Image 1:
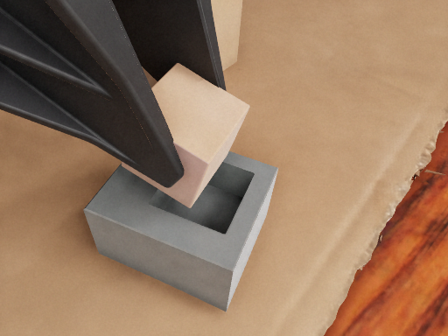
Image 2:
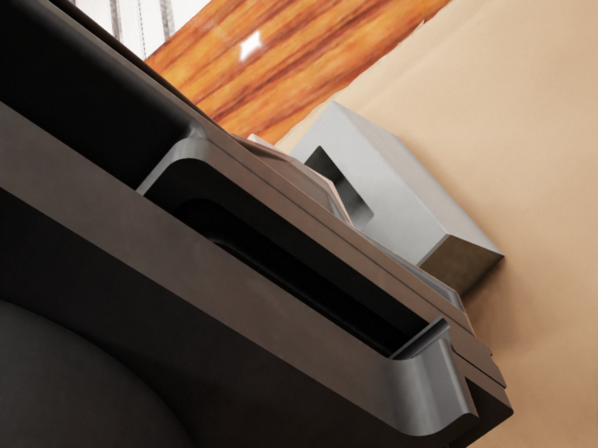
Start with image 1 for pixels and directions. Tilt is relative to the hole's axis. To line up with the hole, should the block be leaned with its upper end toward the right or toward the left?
Its upper end should be leaned toward the left.
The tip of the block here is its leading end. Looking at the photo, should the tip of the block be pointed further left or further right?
It should be pointed further right.
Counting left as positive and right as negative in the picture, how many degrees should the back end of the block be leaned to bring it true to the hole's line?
11°
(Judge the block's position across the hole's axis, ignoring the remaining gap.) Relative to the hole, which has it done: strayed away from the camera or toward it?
away
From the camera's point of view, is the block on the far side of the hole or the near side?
The far side
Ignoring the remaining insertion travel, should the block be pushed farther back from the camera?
No.
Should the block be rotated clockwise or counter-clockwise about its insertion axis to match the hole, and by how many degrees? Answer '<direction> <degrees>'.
counter-clockwise 4
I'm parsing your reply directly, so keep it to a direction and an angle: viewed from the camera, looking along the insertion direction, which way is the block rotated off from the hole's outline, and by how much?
clockwise 4°
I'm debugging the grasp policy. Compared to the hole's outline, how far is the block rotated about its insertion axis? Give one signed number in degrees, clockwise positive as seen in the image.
4°
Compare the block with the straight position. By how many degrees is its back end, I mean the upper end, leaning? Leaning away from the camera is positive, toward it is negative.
-8°
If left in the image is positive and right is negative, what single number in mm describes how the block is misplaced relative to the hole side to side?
+9.9 mm
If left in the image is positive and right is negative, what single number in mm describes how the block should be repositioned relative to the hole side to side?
-9.9 mm
